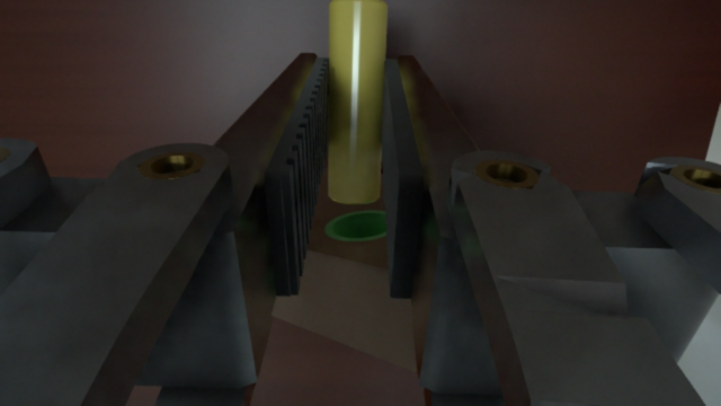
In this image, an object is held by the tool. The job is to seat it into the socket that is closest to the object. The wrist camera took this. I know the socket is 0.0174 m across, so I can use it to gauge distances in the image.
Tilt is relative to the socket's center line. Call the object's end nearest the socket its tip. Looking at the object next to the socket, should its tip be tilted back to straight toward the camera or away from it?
Its tip should be tilted back away from the camera.

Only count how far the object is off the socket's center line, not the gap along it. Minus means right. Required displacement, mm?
-1.8 mm

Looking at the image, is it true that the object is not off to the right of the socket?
Yes

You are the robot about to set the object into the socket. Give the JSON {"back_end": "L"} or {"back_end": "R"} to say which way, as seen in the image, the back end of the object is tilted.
{"back_end": "R"}

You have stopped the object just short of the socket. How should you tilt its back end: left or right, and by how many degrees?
Left, 8°
